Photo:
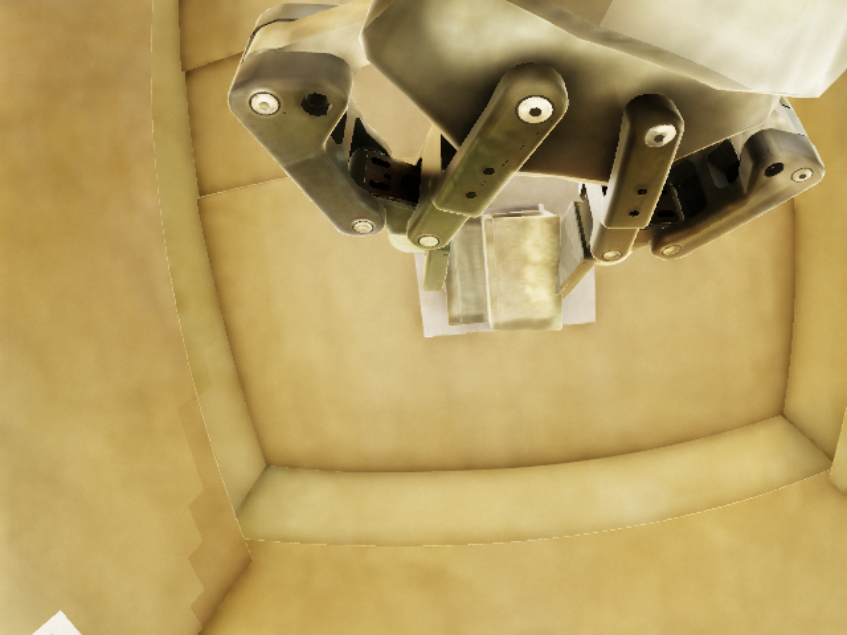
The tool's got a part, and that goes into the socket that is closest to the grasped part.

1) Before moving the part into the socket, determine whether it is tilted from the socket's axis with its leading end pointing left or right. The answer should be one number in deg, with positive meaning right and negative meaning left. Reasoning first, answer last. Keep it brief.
Leading end at (496,267)
10 mm back along its center line: (500,273)
If it were straight, that would be at (498,272)
The difference has a component of 2.5 px right
At about 2.66 px/mm, that's 2.5 / 2.66 = 0.9 mm
Its tail end leans asin(0.9 / 10) = 5° that way, so its leading end points left
So: -5
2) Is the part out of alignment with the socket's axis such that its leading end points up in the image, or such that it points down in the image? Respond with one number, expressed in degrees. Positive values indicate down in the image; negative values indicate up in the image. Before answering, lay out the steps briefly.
Leading end at (496,267)
10 mm back along its center line: (500,273)
If it were straight, that would be at (498,272)
The difference has a component of 1.8 px down in the image
At about 2.63 px/mm, that's 1.8 / 2.63 = 0.7 mm
Its tail end leans asin(0.7 / 10) = 4° that way, so its leading end points up in the image
So: -4
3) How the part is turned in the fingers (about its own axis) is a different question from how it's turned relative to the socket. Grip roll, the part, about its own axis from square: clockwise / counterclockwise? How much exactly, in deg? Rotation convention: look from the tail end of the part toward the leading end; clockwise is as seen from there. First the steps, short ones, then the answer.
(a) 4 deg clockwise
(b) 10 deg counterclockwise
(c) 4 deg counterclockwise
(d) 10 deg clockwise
Across its leading end, its midline runs from (443,272) to (547,262)
Square in the fingers, that would run from (443,264) to (547,271)
So it's rolled about 10° counterclockwise
So: b
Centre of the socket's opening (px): (498,258)
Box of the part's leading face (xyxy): [437, 209, 548, 323]
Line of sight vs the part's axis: 17 deg
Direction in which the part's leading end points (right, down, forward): [0.00, -0.35, 0.94]
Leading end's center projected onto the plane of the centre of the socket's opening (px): (493,259)
